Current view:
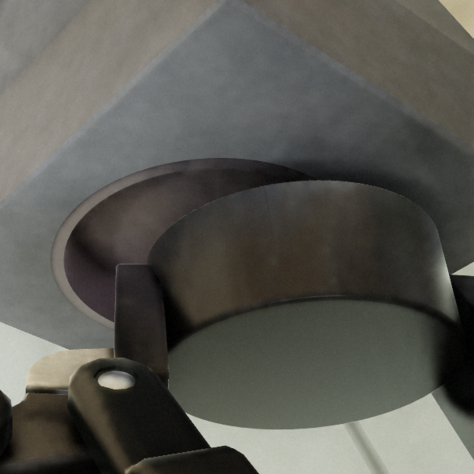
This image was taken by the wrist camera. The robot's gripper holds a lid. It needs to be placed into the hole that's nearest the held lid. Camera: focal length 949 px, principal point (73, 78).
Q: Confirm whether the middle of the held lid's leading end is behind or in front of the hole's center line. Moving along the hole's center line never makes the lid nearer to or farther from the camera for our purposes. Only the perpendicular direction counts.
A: in front

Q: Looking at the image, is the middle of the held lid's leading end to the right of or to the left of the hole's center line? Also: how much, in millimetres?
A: 15 mm right

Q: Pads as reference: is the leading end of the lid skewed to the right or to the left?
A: left

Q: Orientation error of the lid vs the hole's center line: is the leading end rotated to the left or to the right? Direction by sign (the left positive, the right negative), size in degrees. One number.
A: 1

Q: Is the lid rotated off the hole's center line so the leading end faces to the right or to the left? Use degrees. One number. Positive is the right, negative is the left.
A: -1

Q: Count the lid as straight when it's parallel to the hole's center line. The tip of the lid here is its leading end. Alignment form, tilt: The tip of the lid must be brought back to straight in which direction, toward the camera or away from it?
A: The tip must be brought back 5° away from the camera.

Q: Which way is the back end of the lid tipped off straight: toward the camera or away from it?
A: The back end is tipped away from the camera.

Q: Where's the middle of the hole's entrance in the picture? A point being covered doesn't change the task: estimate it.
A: (204, 261)

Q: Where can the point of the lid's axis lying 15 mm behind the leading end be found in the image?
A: (302, 343)

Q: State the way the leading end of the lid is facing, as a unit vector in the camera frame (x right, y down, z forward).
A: [0.00, -0.75, 0.66]

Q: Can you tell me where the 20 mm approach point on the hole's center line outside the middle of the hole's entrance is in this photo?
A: (212, 360)

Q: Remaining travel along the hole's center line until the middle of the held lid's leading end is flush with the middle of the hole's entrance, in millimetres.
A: 6 mm
